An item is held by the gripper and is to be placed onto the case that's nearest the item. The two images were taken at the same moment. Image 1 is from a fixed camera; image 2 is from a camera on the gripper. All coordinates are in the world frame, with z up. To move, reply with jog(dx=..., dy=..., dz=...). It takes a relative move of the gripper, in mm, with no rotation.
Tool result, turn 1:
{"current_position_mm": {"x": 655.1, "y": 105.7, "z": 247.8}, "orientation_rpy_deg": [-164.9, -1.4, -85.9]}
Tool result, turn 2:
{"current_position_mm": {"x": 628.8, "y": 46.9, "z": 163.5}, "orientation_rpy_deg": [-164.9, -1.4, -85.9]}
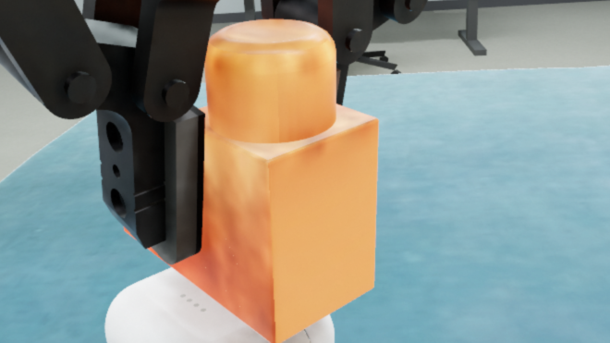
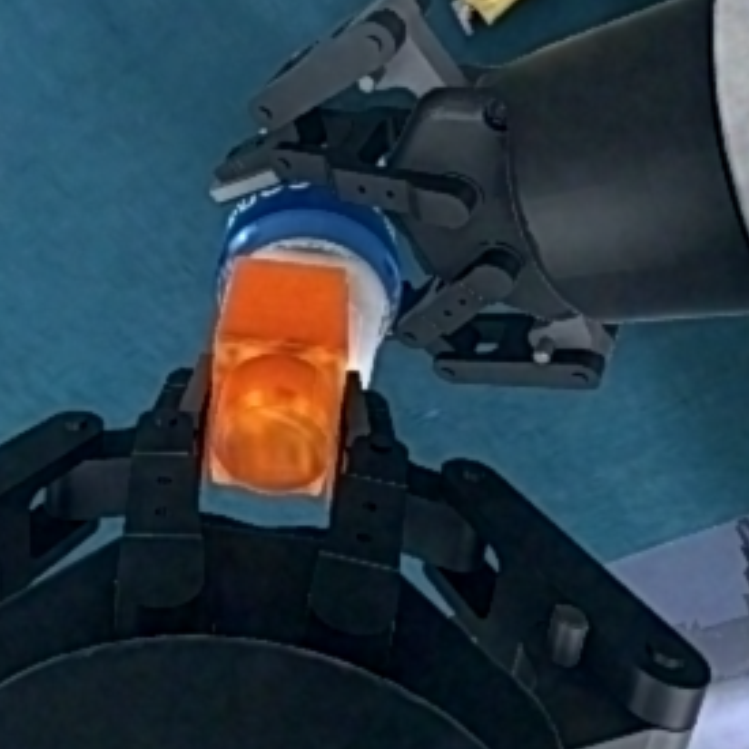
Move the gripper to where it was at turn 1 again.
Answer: jog(dx=26.3, dy=58.8, dz=84.3)
